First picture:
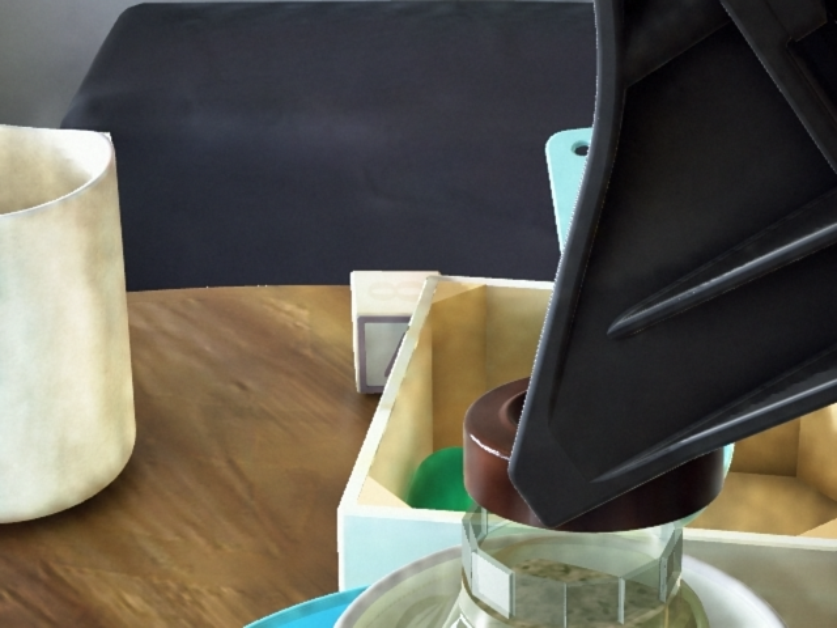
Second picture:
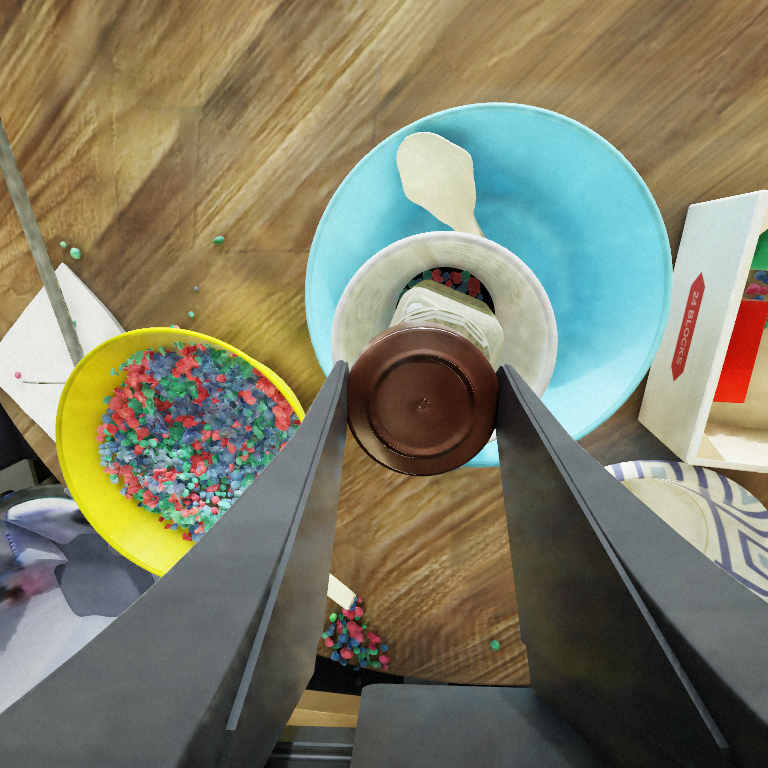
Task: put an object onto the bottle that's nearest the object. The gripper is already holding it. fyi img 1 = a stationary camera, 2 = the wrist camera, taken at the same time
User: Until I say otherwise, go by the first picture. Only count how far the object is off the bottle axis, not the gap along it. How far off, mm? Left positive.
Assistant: -3.6 mm
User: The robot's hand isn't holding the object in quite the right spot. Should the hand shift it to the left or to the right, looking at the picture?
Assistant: It should shift it to the left.
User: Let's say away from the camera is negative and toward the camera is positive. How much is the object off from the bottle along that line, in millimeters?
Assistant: +3.7 mm
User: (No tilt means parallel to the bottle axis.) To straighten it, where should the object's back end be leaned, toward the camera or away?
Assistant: It should be leaned toward the camera.
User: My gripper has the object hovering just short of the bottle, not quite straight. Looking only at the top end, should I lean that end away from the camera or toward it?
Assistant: Toward the camera.
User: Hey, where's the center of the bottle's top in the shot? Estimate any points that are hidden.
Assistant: (572, 523)
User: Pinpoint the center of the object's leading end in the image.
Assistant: (593, 478)
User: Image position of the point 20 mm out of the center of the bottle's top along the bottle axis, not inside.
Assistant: (573, 426)
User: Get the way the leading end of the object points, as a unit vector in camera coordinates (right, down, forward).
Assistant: [0.03, 0.94, 0.34]
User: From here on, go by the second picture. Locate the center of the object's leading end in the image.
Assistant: (419, 394)
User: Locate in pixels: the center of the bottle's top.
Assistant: (433, 373)
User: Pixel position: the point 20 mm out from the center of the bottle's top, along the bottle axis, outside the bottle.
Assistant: (430, 390)
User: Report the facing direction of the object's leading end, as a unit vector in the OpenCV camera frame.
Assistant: [0.01, -0.25, 0.97]
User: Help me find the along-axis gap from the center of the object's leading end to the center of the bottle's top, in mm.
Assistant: 11.7 mm
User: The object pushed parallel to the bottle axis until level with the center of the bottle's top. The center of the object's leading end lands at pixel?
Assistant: (422, 383)
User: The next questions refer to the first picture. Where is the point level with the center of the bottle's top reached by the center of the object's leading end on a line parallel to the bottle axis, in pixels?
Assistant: (592, 535)
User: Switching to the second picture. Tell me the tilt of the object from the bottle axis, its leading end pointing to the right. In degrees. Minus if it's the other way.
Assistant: -8
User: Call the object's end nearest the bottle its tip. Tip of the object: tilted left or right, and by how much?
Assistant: Left by 8°
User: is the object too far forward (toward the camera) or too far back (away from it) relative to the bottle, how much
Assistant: too far back, 4.3 mm
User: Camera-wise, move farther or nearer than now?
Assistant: Nearer
